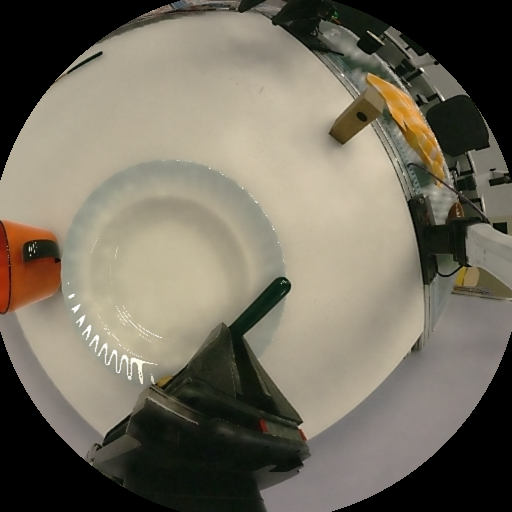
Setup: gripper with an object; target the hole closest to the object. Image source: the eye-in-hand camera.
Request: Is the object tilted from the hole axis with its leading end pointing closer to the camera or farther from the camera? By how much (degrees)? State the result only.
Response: 0 deg

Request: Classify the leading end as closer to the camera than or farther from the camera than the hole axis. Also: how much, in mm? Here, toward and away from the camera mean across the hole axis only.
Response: Farther, 0.1 mm

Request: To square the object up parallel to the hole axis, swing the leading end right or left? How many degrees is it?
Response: Left, 15 deg

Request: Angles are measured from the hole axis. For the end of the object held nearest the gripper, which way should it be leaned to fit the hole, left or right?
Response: right

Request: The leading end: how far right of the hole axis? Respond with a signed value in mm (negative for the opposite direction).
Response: -0.4

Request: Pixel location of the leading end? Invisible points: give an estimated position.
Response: x=288, y=279

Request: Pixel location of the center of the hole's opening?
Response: x=361, y=116

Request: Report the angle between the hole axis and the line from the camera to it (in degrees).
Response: 30 deg

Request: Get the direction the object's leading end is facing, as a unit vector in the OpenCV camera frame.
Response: [0.70, -0.71, 0.05]

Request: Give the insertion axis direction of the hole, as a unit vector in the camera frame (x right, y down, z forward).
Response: [0.49, -0.86, 0.11]

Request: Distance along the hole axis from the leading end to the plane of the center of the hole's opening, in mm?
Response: Can't tell exactly from this far: about 205 to 233 mm. A closer look would settle it.

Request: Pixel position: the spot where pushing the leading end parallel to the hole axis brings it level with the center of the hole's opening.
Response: x=361, y=116
